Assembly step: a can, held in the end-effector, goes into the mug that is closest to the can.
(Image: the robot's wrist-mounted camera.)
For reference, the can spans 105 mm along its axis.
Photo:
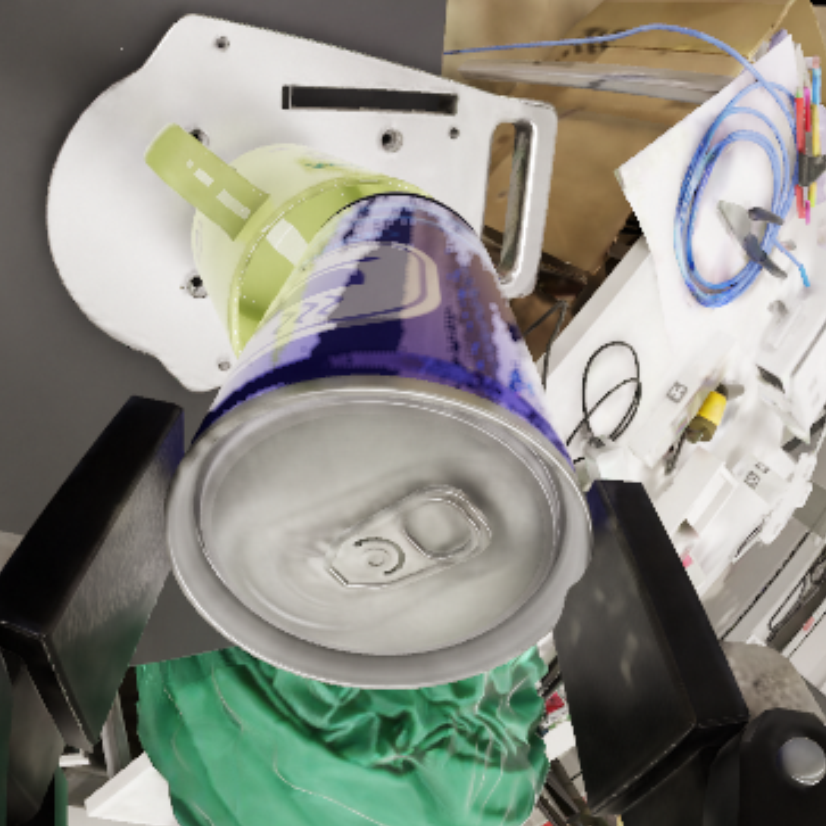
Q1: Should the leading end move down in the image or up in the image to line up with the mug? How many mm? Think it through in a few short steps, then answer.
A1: Leading end at [396, 284], mug at [360, 306]
Gap along the axis ≈ 27.5 mm
Pushed straight in, it lands at [358, 256]
Its miss has a component of 50.8 px up in the image
Scale that way ≈ 2.94 px/mm
Offset = 50.8 / 2.94 = 17.3 mm
Final answer: Down, 17.3 mm
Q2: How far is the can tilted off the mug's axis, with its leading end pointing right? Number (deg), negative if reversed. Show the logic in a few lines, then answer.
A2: Leading end at [396, 284]
50 mm back along its center line: [390, 368]
If it were straight, that would be at [502, 363]
The difference has a component of 102.2 px left
At about 4.45 px/mm, that's 102.2 / 4.45 = 23.0 mm
Its rear end leans asin(23.0 / 50) = 27° that way, so its leading end points right
Final answer: 27
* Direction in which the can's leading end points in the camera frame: [0.01, -0.34, 0.94]
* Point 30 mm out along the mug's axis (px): [401, 344]
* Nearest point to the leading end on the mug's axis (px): [397, 341]
